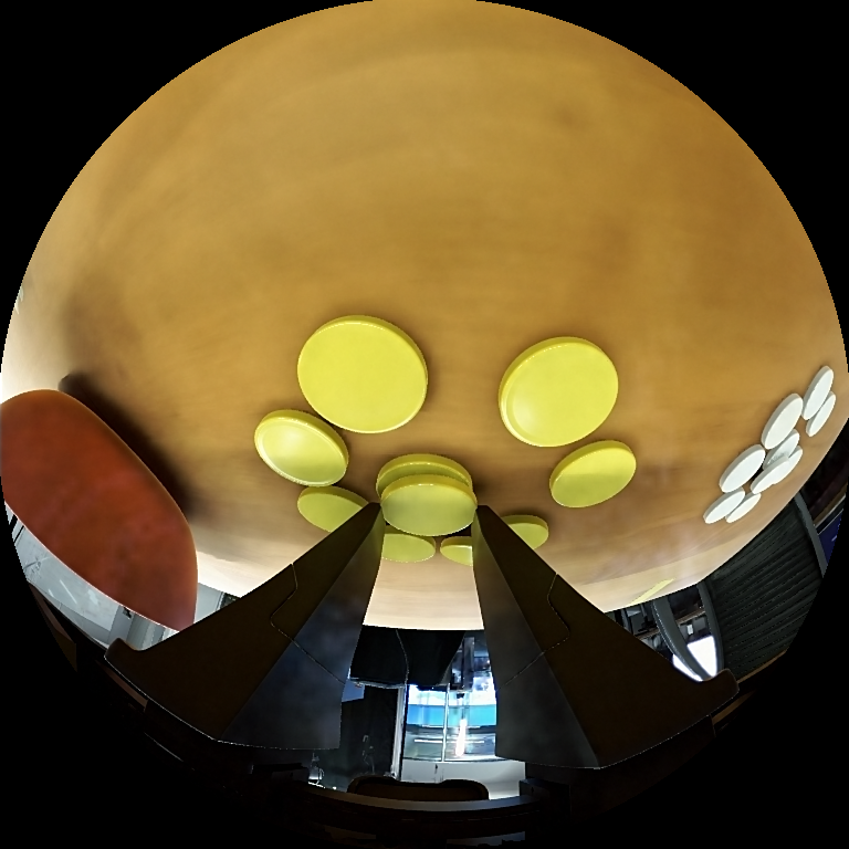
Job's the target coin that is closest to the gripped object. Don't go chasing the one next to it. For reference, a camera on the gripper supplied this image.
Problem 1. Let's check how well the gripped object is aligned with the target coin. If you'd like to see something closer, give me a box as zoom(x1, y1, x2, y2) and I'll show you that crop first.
zoom(330, 370, 530, 570)
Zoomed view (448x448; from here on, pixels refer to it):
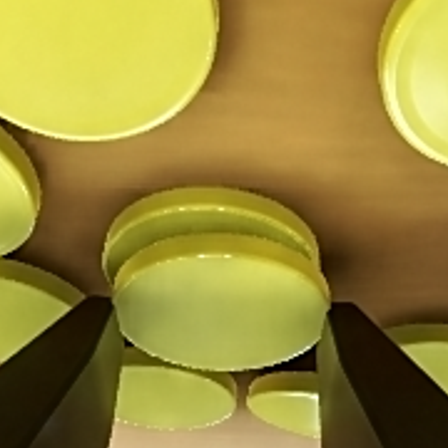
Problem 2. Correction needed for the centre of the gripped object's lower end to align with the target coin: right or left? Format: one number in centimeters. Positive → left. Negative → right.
+0.17
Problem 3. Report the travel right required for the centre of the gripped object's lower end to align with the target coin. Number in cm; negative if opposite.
-0.17
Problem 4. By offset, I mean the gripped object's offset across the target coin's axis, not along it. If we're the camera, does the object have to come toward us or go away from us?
toward us
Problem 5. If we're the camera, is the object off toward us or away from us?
away from us
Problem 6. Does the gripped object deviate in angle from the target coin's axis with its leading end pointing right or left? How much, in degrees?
0.9 degrees left
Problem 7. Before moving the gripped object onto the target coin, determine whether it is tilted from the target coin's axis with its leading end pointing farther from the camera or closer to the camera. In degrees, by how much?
0.6 degrees farther
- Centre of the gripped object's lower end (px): (221, 298)
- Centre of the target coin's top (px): (209, 278)
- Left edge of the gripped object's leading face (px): (114, 290)
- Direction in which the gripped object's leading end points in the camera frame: [0.05, -0.65, 0.76]
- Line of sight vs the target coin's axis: 55.1 degrees
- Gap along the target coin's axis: 0.11 cm
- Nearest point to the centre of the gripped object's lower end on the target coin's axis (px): (209, 285)
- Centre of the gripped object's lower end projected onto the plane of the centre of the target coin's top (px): (221, 291)
